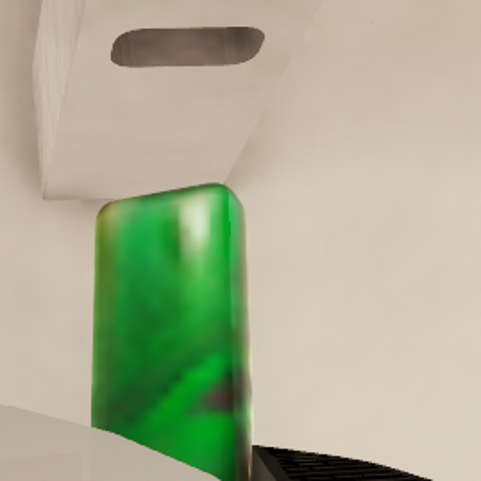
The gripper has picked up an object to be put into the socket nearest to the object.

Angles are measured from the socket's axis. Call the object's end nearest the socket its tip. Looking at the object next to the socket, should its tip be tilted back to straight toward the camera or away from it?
Its tip should be tilted back toward the camera.

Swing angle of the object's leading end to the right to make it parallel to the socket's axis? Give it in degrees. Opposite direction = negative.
-6

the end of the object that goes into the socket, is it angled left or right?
right

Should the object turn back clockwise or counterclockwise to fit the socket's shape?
clockwise

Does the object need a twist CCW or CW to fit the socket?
It needs a 31° twist CW.

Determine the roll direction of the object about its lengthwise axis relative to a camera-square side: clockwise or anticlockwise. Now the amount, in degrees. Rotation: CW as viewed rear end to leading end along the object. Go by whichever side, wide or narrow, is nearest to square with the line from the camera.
21° anticlockwise

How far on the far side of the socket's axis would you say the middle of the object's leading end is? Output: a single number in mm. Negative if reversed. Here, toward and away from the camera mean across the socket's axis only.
3.0

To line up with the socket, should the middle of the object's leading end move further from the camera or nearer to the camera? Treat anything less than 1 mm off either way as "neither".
nearer
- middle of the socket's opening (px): (187, 47)
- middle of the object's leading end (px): (170, 199)
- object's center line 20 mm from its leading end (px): (169, 318)
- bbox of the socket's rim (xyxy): [110, 26, 264, 67]
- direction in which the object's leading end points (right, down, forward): [0.03, -0.92, 0.38]
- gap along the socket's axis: 23.6 mm
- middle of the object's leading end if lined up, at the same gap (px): (204, 188)
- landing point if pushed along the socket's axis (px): (154, 60)
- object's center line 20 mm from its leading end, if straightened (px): (184, 324)
